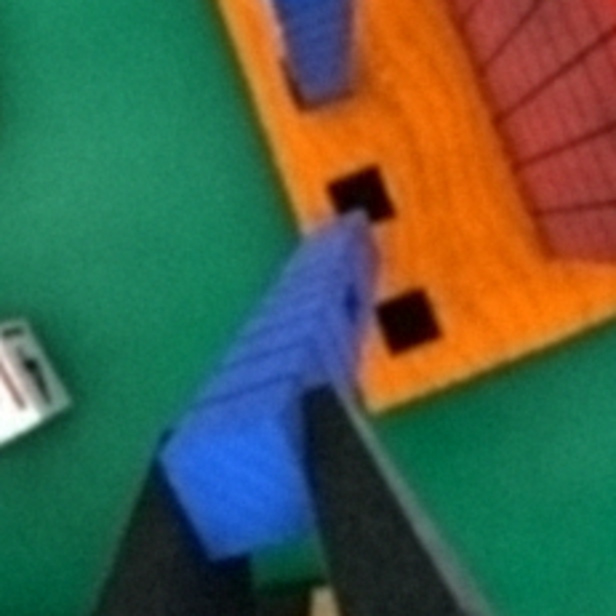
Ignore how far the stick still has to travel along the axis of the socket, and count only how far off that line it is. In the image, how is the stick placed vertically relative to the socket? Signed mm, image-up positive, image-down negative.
-11.8 mm
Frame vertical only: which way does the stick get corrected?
Toward the top
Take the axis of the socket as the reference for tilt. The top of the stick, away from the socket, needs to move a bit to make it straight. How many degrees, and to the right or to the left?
5° to the right
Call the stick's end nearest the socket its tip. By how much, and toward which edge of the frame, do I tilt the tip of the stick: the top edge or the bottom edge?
11° toward the bottom edge
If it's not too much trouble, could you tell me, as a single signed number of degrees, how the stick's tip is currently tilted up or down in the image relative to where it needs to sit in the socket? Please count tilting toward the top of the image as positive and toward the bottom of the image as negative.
+11°
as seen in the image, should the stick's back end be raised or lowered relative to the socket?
it should be raised.
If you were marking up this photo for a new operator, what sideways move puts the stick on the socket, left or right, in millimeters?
Right, 4.1 mm
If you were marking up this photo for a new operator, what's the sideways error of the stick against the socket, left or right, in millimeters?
Left, 4.1 mm
